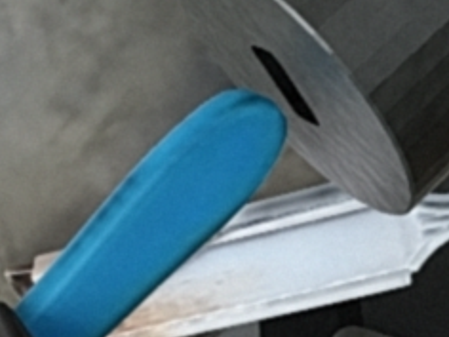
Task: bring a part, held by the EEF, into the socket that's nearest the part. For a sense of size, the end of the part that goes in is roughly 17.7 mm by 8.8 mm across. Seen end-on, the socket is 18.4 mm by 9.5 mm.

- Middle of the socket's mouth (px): (285, 85)
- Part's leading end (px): (270, 101)
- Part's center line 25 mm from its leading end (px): (174, 204)
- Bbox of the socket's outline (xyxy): [250, 45, 320, 126]
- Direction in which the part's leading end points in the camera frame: [0.69, -0.73, 0.02]
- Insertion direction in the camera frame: [0.75, -0.67, 0.02]
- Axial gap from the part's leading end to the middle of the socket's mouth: 5.0 mm
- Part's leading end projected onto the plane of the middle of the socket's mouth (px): (290, 83)
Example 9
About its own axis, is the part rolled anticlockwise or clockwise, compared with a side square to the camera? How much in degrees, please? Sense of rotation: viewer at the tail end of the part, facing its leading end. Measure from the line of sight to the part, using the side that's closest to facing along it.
28° clockwise
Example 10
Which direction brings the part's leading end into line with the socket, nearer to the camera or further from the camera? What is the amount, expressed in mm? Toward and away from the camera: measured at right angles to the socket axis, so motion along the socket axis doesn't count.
3.7 mm further
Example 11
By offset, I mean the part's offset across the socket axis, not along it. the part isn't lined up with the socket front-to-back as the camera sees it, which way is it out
forward, toward the camera
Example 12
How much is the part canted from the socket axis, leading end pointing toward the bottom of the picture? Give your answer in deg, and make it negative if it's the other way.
-5
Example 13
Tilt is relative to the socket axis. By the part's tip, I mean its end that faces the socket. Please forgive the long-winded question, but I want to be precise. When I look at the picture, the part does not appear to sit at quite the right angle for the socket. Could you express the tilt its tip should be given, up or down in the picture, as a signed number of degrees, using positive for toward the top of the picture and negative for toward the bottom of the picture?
-5°
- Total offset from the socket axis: 3.7 mm
